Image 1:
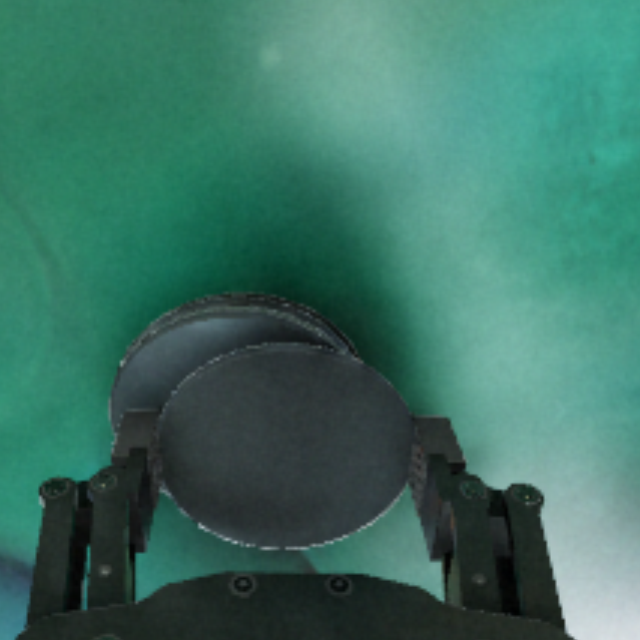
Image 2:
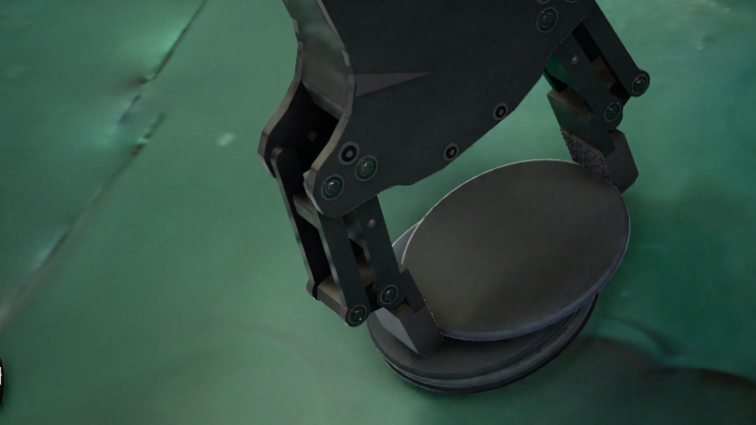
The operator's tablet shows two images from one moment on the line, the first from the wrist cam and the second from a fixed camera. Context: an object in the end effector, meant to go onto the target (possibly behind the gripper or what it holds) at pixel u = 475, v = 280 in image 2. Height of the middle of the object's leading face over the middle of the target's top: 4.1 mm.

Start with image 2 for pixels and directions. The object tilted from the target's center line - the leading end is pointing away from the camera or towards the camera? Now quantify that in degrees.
1.3° towards
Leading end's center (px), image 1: [284, 451]
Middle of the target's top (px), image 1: [236, 424]
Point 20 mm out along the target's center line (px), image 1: [232, 482]
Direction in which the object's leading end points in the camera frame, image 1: [0.03, -0.53, 0.85]
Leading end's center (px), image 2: [515, 251]
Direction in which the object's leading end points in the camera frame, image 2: [0.35, 0.67, 0.65]
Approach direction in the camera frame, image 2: [0.34, 0.66, 0.67]
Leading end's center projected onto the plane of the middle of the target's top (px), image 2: [519, 261]
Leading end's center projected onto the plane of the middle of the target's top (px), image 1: [284, 440]

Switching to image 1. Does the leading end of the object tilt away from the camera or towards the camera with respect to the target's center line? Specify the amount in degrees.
1.2° away

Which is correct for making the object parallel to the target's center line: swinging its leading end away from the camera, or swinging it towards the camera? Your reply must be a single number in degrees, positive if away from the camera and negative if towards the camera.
-1.2
